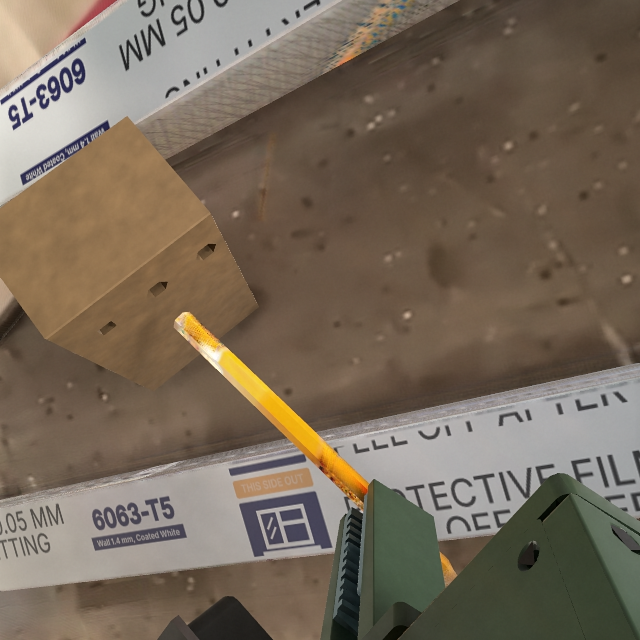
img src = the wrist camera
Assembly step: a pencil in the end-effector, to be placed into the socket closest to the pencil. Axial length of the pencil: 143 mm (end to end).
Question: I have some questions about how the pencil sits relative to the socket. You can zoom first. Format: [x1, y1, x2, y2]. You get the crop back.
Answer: [120, 260, 260, 400]
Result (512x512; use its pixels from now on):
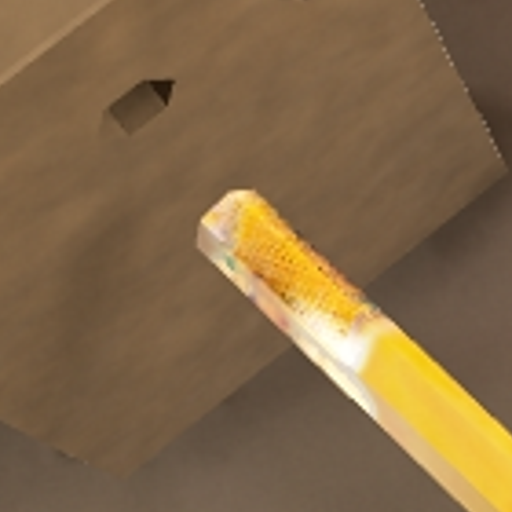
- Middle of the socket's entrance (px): (136, 108)
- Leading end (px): (224, 217)
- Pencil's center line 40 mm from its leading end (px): (494, 478)
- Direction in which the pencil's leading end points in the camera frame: [-0.72, -0.64, 0.26]
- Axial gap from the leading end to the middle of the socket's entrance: 14.8 mm
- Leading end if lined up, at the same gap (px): (219, 213)
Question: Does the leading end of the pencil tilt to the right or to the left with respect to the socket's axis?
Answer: Left
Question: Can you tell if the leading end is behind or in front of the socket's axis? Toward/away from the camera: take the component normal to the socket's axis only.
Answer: Behind
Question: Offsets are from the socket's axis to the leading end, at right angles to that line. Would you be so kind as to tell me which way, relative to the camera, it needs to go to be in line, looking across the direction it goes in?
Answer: Toward the camera
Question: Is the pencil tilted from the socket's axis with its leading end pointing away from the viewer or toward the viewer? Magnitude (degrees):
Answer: Away, 3°
